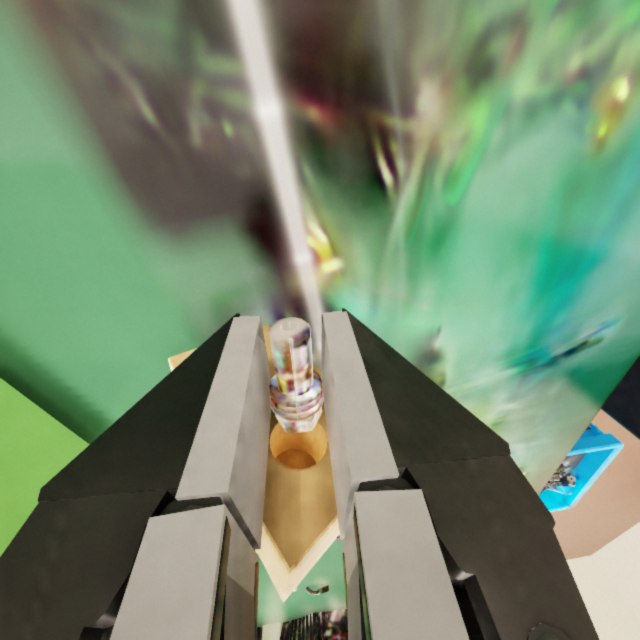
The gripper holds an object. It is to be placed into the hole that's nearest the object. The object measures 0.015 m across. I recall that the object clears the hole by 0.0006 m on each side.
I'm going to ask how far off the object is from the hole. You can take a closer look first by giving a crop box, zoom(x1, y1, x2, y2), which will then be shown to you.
zoom(210, 280, 460, 530)
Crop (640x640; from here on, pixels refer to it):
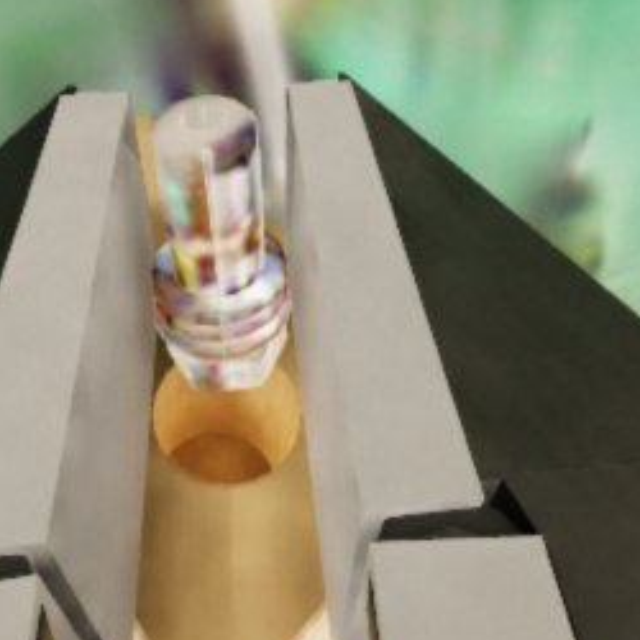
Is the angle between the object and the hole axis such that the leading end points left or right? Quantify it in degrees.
Right, 9.2°
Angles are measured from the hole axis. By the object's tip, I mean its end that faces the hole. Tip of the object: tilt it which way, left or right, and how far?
9.2° to the left
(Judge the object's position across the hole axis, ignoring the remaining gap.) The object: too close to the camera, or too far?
Too far
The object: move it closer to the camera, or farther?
Closer
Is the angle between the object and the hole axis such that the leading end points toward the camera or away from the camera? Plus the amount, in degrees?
Toward, 1.2°
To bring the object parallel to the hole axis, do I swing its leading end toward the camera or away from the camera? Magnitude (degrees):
Away, 1.2°
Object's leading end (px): (228, 347)
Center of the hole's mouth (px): (227, 408)
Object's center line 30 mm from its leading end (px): (203, 127)
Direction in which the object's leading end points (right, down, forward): [0.03, 0.86, 0.50]
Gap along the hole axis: 3.5 mm
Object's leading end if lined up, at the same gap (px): (230, 389)
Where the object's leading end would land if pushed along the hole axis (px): (226, 366)
